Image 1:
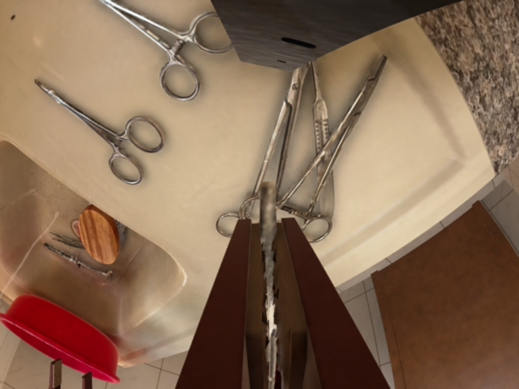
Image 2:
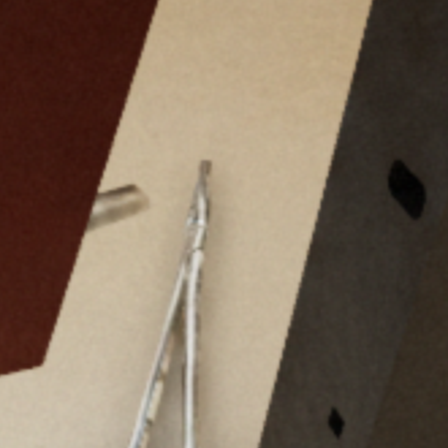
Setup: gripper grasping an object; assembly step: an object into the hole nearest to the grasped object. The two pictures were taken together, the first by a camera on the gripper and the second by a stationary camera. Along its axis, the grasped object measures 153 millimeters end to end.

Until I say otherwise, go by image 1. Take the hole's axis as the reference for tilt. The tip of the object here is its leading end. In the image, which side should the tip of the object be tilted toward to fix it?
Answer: Right
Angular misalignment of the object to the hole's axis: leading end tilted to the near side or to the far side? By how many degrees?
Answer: Near side, 7°
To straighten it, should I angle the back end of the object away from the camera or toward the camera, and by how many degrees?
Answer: Toward the camera, 7 degrees
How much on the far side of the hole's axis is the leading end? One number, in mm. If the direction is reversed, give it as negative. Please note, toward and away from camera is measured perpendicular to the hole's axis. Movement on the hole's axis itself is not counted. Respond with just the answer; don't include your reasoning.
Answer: -2.2
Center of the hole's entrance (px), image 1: (298, 42)
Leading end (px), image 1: (267, 182)
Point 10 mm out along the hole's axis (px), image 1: (287, 90)
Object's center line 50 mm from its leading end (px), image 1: (268, 325)
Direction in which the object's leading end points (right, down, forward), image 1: [-0.03, -0.89, -0.46]
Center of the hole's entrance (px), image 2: (406, 189)
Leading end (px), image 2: (143, 195)
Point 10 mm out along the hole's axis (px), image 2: (322, 197)
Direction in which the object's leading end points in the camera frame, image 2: [0.70, -0.30, 0.64]
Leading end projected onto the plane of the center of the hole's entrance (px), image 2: (412, 172)
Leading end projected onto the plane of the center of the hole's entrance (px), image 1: (301, 41)
